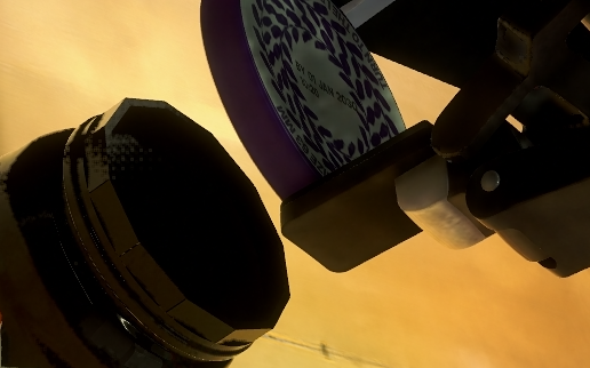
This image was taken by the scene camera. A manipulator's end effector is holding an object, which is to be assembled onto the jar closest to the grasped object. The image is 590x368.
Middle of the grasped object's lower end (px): (292, 110)
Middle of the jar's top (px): (199, 211)
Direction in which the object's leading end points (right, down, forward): [-0.82, 0.43, 0.37]
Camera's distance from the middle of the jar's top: 63.0 cm
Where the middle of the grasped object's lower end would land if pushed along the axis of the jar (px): (168, 195)
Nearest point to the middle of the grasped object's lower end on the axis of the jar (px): (322, 128)

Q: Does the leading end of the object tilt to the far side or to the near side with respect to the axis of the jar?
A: Near side

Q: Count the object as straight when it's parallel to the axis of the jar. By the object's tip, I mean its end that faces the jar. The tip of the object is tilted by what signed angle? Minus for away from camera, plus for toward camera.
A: +3°

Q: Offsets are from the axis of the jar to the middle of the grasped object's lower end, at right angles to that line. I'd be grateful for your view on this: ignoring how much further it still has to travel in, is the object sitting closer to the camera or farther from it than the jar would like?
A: closer

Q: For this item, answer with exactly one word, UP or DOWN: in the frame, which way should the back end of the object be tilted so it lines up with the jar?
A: UP

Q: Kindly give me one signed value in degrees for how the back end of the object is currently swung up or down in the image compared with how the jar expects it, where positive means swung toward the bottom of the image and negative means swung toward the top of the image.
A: +5°
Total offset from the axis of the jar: 10 mm
